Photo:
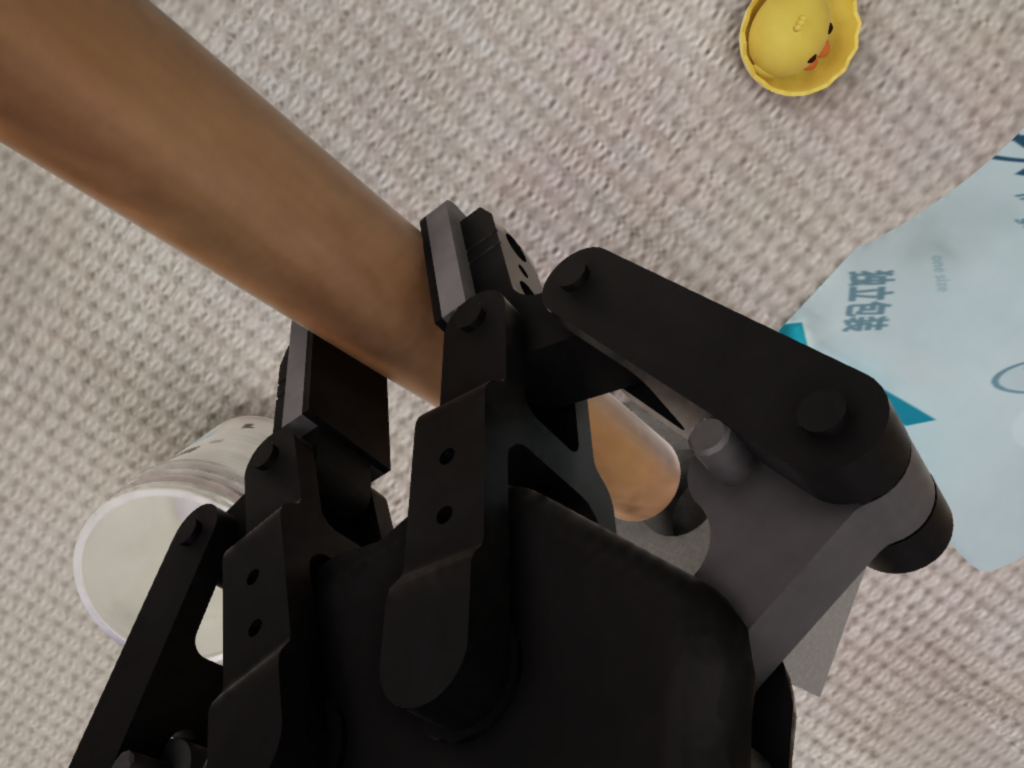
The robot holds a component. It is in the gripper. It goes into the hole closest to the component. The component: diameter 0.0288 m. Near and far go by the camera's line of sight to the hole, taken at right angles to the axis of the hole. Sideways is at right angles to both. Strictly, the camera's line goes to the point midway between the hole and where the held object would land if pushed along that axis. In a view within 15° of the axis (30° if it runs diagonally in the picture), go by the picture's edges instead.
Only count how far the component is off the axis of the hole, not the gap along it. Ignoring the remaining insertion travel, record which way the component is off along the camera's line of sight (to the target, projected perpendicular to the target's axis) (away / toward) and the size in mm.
Toward, 3 mm
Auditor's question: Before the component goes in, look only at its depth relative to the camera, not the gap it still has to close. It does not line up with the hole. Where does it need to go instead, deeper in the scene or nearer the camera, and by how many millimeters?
Deeper in the scene, 3 mm
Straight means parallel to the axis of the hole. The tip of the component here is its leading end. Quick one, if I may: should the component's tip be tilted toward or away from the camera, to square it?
Toward
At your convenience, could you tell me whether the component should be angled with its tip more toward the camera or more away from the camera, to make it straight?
Toward
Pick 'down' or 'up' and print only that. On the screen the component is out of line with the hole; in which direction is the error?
down
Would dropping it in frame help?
No
